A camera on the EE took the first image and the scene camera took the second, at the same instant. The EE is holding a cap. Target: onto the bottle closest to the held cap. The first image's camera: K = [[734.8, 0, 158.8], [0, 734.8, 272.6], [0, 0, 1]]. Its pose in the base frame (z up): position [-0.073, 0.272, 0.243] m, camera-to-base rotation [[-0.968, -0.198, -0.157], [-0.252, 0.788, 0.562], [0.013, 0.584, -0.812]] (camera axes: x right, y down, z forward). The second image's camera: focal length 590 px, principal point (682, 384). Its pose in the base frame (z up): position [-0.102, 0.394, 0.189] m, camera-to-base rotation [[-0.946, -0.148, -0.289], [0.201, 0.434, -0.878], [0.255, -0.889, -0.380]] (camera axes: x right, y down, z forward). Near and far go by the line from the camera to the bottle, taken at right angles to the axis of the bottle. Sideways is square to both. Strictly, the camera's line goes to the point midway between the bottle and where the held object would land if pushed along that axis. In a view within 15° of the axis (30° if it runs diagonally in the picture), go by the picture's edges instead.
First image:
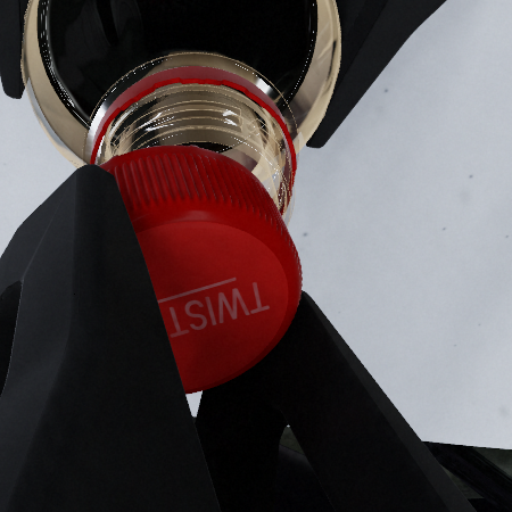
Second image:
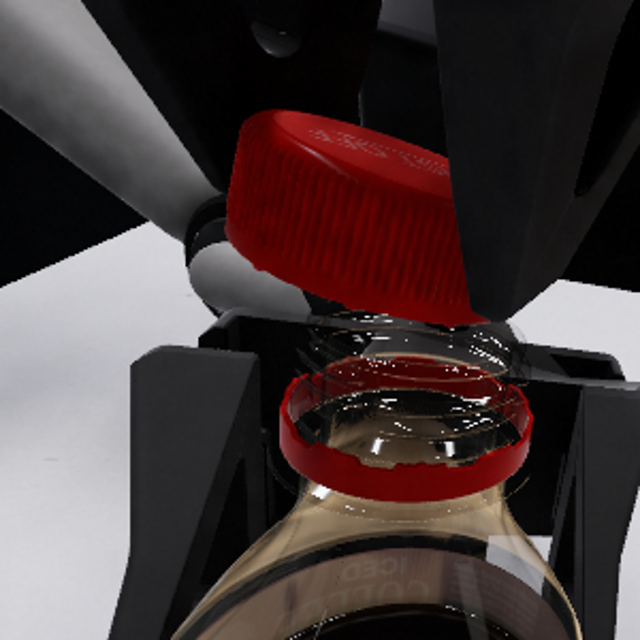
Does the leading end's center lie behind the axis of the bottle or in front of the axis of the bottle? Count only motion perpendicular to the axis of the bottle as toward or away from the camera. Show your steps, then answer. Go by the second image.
The second image: leading end at (385, 268), bottle at (425, 325)
The first image: leading end at (161, 249), bottle at (197, 218)
Let g be the gap along the axis, d the offset away from the second image's camera, and s the offset to the right in the second image
s ≈ -4.7 mm
In the second image it looks 6.1 mm out along the axis: 0.93 g + 0.37 d + 0.01 s = 6.1
In the first image it looks 3.4 mm out along the axis: 0.52 g - 0.83 d + 0.17 s = 3.4
Solving: g = 6.9 mm, d = -0.7 mm
=> in front

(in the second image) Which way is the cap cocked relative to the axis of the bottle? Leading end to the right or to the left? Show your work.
Leading end at (385, 268)
10 mm back along its center line: (406, 184)
If it were straight, that would be at (391, 180)
The difference has a component of 15.5 px to the right
At about 10.3 px/mm, that's 15.5 / 10.3 = 1.5 mm
Its tail end leans asin(1.5 / 10) = 9° that way, so its leading end points to the left
=> left
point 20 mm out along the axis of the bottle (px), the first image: (206, 313)
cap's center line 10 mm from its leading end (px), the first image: (175, 300)
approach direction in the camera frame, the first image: [-0.01, -0.58, 0.81]
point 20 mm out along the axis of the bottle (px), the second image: (441, 159)
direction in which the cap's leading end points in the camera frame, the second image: [-0.40, 0.85, 0.33]
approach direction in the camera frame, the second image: [-0.26, 0.89, 0.38]
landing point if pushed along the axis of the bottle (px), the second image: (382, 323)
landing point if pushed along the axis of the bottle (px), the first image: (161, 220)
